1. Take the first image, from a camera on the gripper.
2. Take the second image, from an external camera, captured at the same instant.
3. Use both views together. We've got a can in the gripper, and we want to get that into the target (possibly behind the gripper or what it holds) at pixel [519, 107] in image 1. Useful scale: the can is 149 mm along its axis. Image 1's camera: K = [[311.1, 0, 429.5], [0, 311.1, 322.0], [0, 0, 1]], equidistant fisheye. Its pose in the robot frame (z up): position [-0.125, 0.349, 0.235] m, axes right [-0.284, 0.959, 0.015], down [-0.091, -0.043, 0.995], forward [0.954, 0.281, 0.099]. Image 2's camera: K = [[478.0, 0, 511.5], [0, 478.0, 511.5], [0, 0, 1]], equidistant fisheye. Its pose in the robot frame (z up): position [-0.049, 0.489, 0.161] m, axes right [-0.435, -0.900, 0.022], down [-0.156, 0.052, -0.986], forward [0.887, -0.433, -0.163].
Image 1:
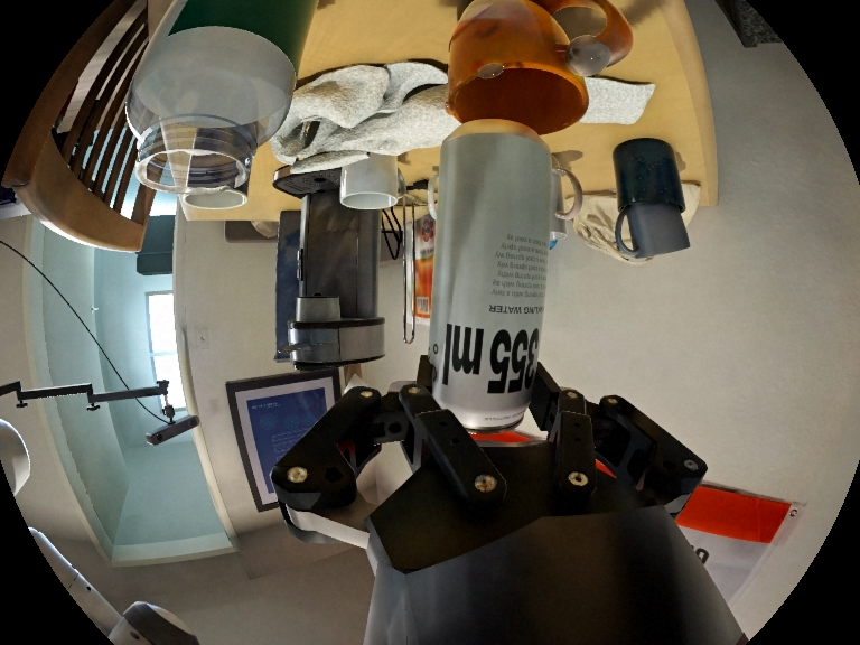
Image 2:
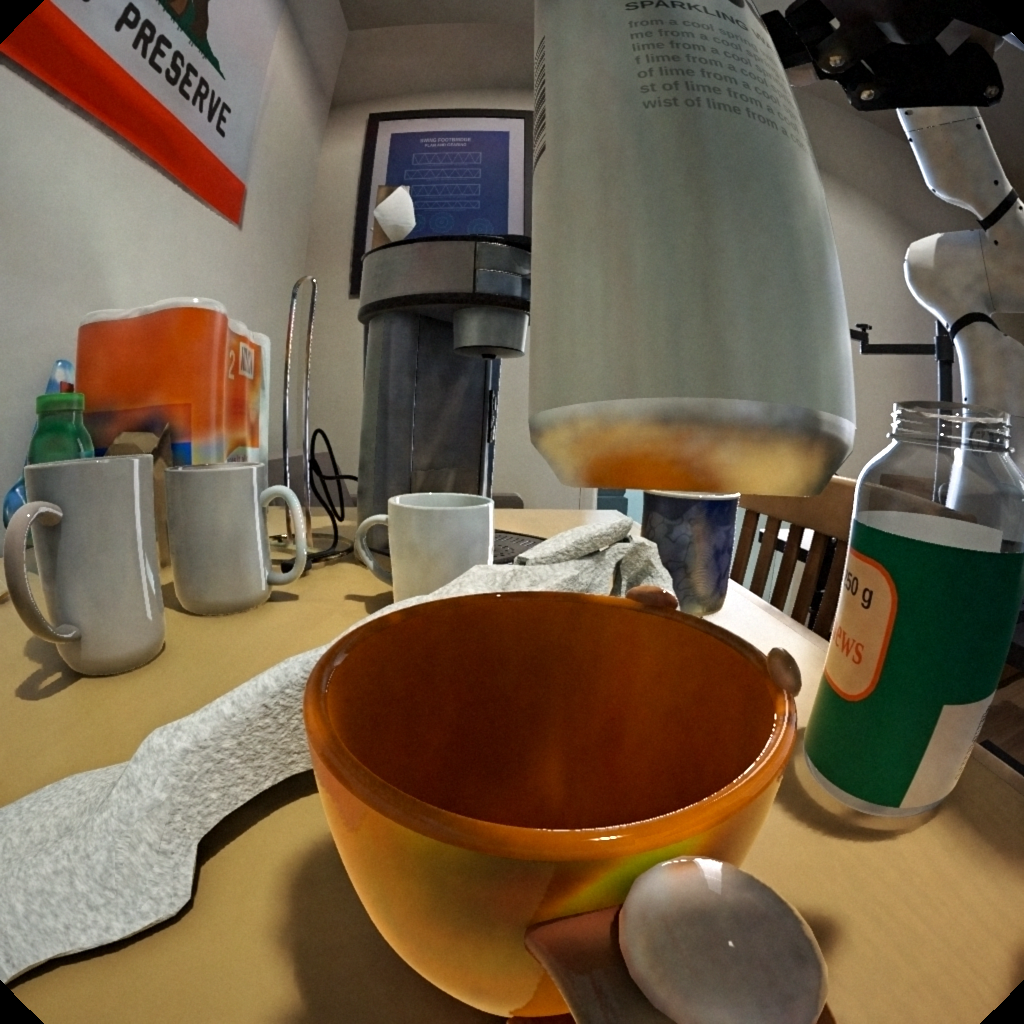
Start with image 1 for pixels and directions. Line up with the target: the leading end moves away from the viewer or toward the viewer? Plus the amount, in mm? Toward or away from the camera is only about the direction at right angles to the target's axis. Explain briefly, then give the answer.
Image 1: leading end at (496,137), target at (519,107)
Image 2: leading end at (690,492), target at (554,665)
Let g be the gap along the axis, d the offset away from image 1's camera, and s the offset to the right in image 1
s ≈ -15.1 mm
In image 1 it looks 15.6 mm out along the axis: 0.84 g + 0.55 d + 0.02 s = 15.6
In image 2 it looks 22.6 mm across the axis (right is positive): -0.91 d - 0.42 s = 22.6
Solving: g = 30.6 mm, d = -17.9 mm
Answer: 17.9 mm away
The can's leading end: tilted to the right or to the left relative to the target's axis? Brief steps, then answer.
Leading end at (496,137)
50 mm back along its center line: (493,226)
If it were straight, that would be at (501,226)
The difference has a component of 9.2 px to the left
At about 1.98 px/mm, that's 9.2 / 1.98 = 4.6 mm
Its rear end leans asin(4.6 / 50) = 5° that way, so its leading end points to the right
Answer: Right
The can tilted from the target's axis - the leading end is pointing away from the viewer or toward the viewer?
Toward
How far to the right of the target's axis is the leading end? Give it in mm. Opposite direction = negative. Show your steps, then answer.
Leading end at (496,137), target at (519,107)
Gap along the axis ≈ 30.9 mm
Pushed straight in, it lands at (491,92)
Its miss has a component of 25.7 px to the left
Scale that way ≈ 1.7 px/mm
Offset = 25.7 / 1.7 = 15.1 mm
Answer: -15.1
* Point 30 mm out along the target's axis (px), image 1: (524,148)
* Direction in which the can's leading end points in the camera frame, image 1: [0.06, -0.98, -0.17]
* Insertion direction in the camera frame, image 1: [-0.02, -0.99, -0.10]
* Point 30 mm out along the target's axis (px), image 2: (562,496)
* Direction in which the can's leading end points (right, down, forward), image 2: [-0.03, 1.00, 0.06]
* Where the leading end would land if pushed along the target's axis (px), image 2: (672,653)
